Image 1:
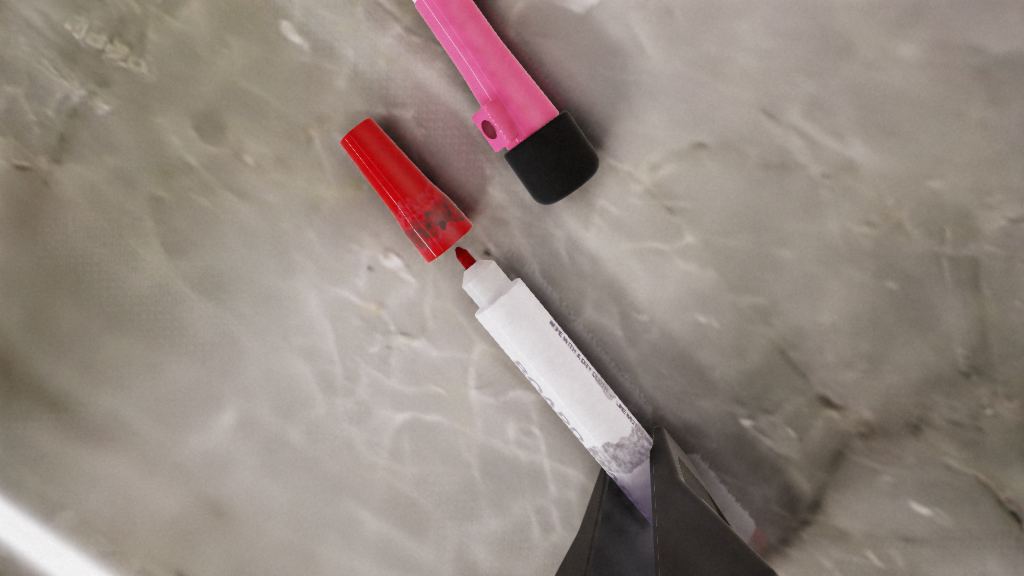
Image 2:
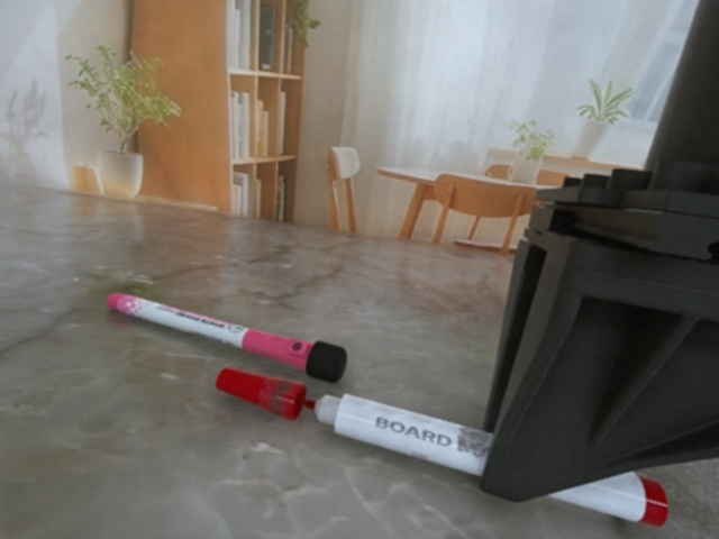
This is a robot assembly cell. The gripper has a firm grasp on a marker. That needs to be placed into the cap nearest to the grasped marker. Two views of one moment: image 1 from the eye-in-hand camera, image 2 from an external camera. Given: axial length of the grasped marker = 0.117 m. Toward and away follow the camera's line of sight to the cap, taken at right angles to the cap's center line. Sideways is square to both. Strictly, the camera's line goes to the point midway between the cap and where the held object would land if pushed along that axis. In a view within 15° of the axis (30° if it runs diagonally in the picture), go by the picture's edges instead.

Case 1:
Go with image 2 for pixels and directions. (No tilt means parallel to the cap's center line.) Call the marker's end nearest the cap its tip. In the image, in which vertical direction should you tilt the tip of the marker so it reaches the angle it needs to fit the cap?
Up
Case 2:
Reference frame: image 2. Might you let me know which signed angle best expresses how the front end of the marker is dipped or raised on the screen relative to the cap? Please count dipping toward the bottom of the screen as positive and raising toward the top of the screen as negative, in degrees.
+2°
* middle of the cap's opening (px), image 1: [450, 244]
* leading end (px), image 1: [456, 247]
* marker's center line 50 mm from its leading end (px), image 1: [589, 407]
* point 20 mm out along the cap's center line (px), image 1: [504, 309]
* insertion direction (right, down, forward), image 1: [-0.63, -0.76, -0.16]
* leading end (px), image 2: [303, 402]
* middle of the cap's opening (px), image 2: [299, 402]
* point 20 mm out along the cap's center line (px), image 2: [349, 418]
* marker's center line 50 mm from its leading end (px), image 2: [435, 440]
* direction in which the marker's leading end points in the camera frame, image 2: [-0.96, -0.18, 0.22]
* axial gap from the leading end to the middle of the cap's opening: 0.13 cm
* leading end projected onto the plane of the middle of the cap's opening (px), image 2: [300, 401]
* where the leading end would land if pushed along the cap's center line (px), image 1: [452, 243]
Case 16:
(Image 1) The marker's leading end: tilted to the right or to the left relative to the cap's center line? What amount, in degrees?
0°
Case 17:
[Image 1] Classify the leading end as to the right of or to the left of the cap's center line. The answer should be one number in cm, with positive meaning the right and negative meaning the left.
0.05
